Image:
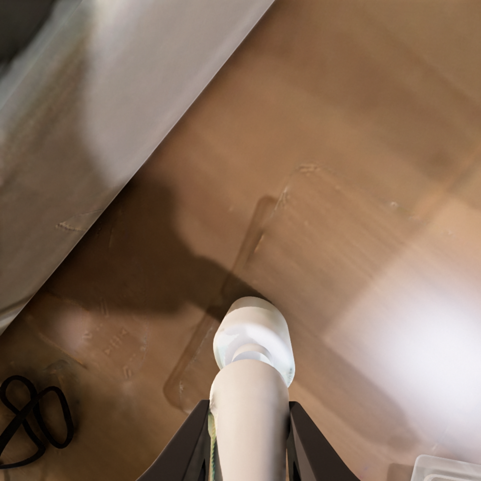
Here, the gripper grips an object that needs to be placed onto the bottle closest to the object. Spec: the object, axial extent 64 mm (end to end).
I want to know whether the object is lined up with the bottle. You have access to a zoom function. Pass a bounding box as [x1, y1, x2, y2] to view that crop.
[130, 250, 360, 480]
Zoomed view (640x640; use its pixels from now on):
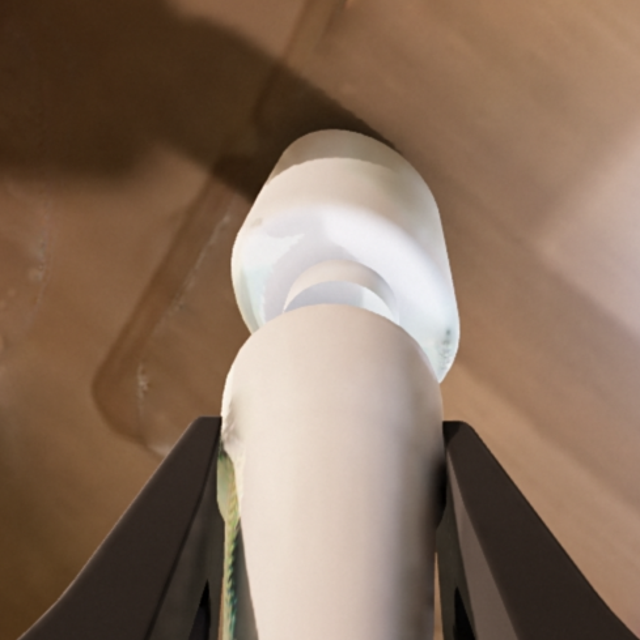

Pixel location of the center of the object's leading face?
(333, 395)

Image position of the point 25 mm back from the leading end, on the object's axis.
(327, 582)

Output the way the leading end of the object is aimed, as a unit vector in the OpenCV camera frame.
[0.05, -0.21, 0.98]

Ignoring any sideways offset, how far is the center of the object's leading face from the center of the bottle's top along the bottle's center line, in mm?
16.4 mm

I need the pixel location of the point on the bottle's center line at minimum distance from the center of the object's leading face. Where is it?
(328, 401)

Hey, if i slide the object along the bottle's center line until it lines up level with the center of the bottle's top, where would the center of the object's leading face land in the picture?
(341, 334)

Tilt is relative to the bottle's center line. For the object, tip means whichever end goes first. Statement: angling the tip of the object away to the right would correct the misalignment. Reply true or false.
true

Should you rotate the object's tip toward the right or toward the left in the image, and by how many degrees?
Toward the right, 4°

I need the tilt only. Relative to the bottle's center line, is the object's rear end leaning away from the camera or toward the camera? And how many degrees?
away, 9°

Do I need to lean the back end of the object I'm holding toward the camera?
Yes.

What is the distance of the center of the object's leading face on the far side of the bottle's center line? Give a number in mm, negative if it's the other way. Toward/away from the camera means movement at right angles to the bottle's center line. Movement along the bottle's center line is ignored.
-0.7

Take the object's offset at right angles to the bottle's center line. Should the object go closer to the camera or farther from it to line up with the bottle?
Farther
